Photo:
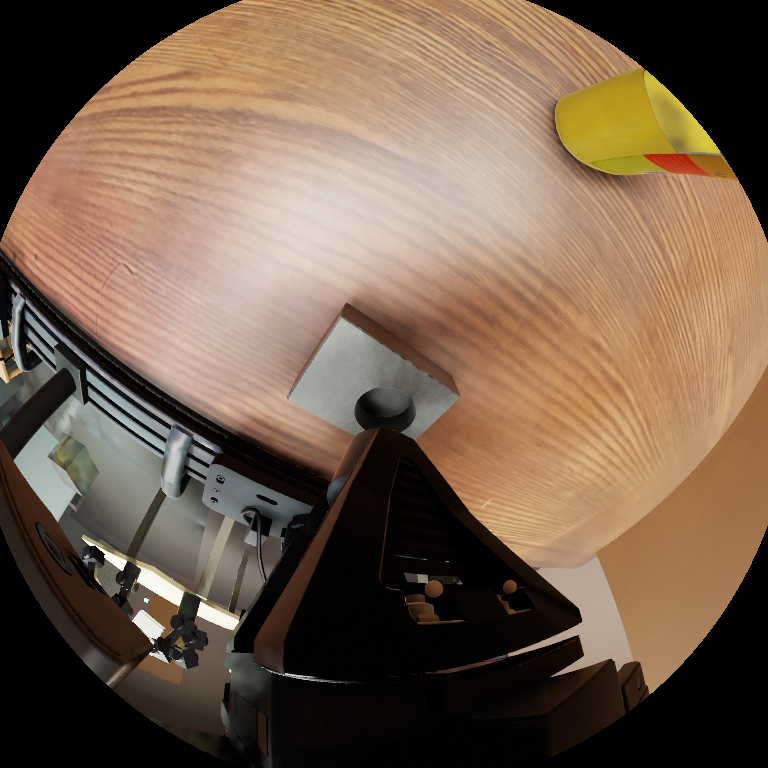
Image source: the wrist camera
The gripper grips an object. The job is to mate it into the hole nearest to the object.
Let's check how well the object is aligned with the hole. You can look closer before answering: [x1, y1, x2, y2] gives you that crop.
[290, 300, 490, 500]
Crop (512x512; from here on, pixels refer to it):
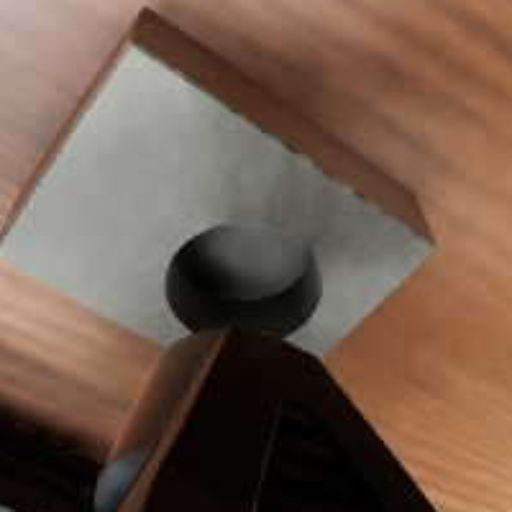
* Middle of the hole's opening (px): (243, 288)
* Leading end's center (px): (243, 412)
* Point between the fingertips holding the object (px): (208, 416)
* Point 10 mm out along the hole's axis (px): (244, 320)
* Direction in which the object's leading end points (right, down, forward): [0.20, -0.41, 0.89]
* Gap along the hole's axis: 40.8 mm
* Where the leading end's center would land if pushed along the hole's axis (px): (240, 261)
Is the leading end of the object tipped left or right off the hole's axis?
Right
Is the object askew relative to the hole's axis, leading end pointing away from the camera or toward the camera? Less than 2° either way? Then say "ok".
Away
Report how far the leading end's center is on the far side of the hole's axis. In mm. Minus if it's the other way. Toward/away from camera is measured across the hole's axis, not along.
-6.9
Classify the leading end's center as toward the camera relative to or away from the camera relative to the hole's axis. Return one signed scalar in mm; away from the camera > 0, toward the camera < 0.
-6.9
